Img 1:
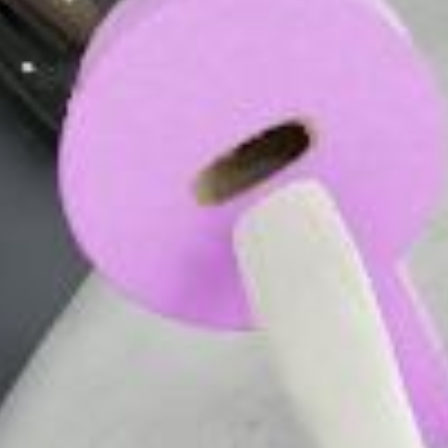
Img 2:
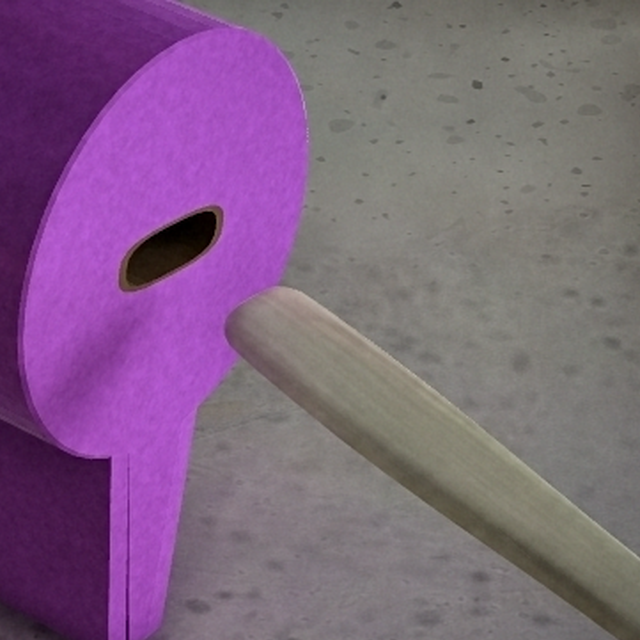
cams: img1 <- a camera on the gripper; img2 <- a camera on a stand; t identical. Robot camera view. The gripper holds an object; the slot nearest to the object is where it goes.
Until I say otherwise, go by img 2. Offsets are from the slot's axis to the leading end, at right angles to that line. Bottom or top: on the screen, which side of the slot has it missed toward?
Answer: bottom
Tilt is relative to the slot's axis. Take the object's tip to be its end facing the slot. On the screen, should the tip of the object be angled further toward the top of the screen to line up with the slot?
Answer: No
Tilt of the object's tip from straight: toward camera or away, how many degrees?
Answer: Toward, 8°
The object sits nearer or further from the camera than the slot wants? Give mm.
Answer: Further, 3.2 mm.
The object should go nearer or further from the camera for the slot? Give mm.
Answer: Nearer, 3.2 mm.
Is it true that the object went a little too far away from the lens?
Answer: Yes
